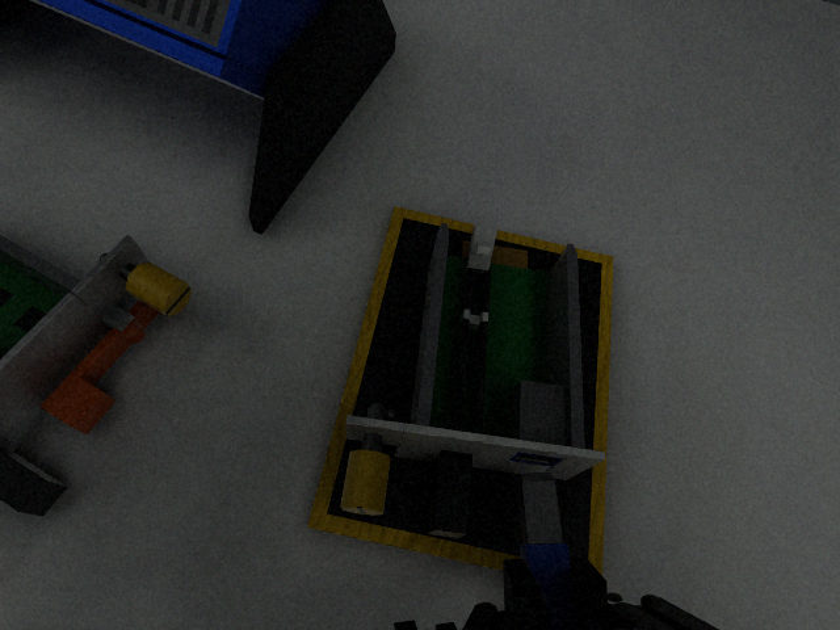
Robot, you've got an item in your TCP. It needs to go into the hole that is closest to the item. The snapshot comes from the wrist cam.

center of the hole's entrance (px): [536, 460]
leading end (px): [534, 474]
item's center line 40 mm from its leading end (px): [549, 600]
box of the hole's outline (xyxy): [514, 454, 559, 465]
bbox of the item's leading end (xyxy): [517, 472, 552, 476]
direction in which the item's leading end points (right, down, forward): [-0.03, -0.91, 0.42]
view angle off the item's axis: 83°
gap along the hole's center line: 6.0 mm
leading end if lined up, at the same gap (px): [536, 476]
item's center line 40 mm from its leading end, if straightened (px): [533, 600]
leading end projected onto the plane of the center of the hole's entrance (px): [534, 457]

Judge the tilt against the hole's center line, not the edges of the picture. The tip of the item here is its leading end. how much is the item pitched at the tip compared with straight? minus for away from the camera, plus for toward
+5°

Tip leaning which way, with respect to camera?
Toward the camera.

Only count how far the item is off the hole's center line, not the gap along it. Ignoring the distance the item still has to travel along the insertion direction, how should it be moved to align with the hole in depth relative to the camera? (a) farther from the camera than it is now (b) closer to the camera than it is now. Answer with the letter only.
a

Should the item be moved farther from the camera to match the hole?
Yes

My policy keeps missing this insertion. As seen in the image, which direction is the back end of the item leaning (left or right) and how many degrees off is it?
Right, 7 degrees

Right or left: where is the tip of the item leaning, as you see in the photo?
left

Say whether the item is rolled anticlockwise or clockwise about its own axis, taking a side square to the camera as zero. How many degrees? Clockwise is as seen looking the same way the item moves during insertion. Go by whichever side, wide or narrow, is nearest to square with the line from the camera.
clockwise, 13°

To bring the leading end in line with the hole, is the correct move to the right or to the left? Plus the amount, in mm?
right, 0.6 mm
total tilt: 9°
